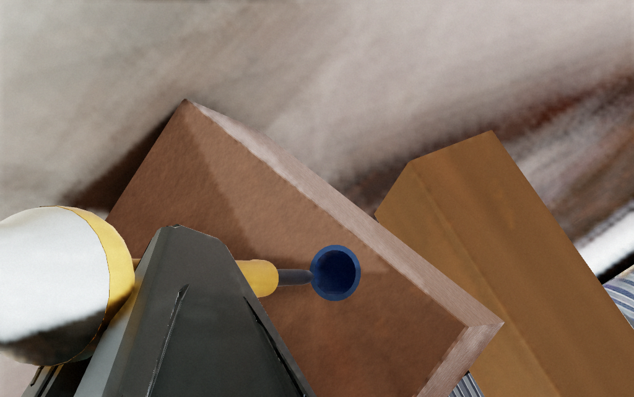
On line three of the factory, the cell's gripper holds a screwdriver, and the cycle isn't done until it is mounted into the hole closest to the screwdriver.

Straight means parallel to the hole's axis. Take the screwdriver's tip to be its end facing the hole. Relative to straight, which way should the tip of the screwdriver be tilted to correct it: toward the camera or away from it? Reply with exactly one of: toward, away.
toward
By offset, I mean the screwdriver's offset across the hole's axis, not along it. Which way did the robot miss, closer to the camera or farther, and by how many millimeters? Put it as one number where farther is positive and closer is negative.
+2.5 mm
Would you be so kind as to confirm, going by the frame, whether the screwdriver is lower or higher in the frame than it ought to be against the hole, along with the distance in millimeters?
Lower, 1.1 mm
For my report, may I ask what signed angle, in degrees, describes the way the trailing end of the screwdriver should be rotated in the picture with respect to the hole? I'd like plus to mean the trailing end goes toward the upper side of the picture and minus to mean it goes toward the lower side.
+2°
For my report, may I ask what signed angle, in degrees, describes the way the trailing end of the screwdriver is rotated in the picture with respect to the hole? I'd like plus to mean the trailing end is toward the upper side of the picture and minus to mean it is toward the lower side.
-2°
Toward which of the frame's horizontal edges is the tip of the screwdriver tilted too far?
Toward the top edge
